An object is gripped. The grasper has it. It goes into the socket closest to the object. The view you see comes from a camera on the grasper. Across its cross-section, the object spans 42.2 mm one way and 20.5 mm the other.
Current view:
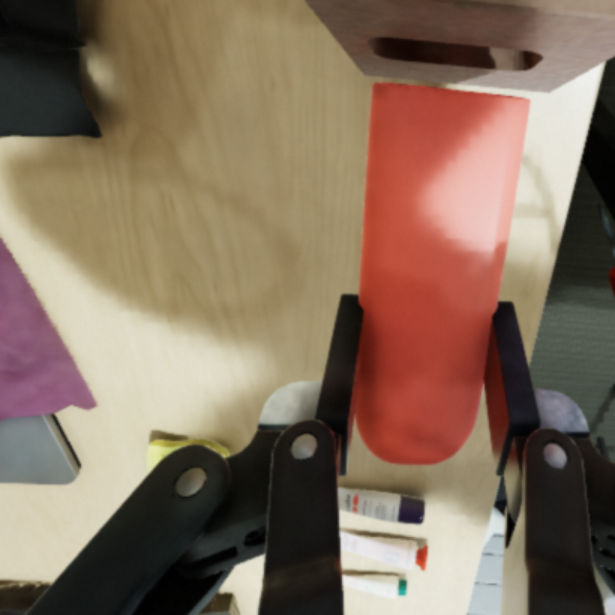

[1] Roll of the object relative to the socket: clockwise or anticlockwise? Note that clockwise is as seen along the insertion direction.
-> Clockwise

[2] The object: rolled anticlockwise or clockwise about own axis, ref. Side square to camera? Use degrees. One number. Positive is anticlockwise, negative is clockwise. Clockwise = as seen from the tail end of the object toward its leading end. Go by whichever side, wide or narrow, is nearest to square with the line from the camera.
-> -6

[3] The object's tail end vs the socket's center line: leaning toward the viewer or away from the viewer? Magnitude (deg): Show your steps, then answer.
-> If it were straight, the object would be seen about 81° from end-on
It's seen about 93° from end-on
Its tail end leans 93 - 81 = 12° away from the viewer, so its leading end points toward the viewer
=> 12 deg away

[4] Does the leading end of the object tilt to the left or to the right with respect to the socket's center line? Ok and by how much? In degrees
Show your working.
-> Leading end at (451, 89)
50 mm back along its center line: (432, 260)
If it were straight, that would be at (434, 273)
The difference has a component of 3.6 px to the left
At about 3.57 px/mm, that's 3.6 / 3.57 = 1.0 mm
Its tail end leans asin(1.0 / 50) = 1° that way, so its leading end points to the right
=> 1 deg right

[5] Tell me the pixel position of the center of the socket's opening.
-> (454, 55)

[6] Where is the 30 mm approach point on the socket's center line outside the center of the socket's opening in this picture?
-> (445, 160)

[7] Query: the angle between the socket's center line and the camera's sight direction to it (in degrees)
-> 76

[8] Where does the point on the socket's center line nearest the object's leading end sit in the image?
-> (451, 92)

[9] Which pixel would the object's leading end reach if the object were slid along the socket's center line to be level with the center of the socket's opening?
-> (454, 51)
